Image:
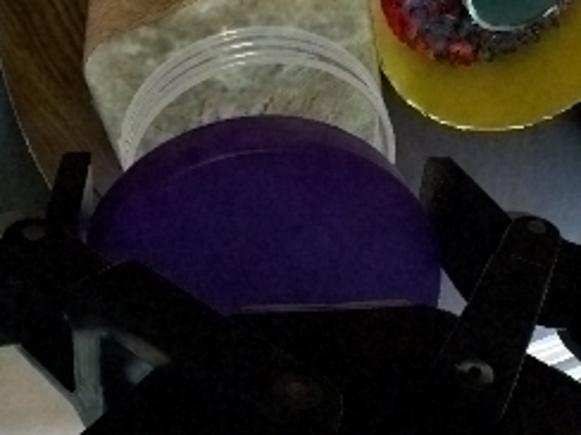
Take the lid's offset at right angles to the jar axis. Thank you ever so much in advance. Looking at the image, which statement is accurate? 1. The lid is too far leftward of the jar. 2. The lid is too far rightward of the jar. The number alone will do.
1
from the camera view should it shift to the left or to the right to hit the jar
to the right
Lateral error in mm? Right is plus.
-9.2 mm
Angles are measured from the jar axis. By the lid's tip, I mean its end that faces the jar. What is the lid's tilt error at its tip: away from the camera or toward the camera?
The tip is off by 14° away from the camera.
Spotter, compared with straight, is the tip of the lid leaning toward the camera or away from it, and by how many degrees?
Away from the camera, 14°
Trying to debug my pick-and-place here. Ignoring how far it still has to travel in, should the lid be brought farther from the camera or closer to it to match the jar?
Farther
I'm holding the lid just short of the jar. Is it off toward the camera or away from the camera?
It's off toward the camera.
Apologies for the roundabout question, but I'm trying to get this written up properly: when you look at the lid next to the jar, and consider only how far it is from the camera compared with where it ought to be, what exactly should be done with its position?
Move it farther from the camera
